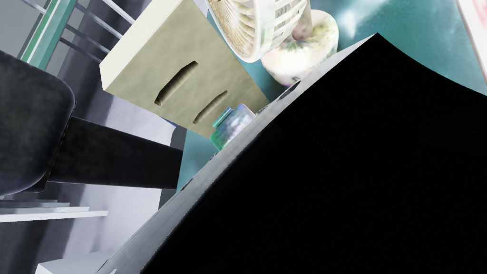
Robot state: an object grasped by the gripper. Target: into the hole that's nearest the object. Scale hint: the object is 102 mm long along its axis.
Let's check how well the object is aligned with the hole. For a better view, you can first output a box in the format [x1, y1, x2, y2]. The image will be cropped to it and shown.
[160, 60, 260, 160]
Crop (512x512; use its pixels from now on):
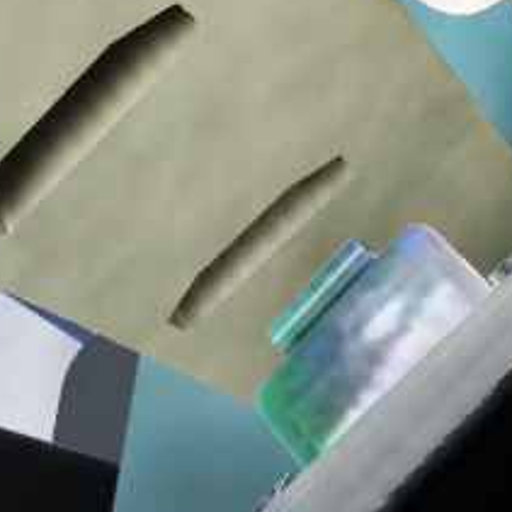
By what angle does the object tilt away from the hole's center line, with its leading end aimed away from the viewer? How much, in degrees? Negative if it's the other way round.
-3
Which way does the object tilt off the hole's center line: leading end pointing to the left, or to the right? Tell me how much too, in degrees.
7° left
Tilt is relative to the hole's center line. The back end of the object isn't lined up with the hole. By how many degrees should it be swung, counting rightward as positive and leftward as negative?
-7°
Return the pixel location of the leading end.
(313, 284)
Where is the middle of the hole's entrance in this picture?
(256, 244)
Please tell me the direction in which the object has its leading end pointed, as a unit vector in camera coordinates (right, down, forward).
[-0.59, -0.66, 0.47]
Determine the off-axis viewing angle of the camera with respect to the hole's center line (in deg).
45
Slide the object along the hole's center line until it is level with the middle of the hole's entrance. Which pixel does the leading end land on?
(281, 234)
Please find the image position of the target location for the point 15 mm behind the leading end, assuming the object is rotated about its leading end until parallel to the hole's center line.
(345, 334)
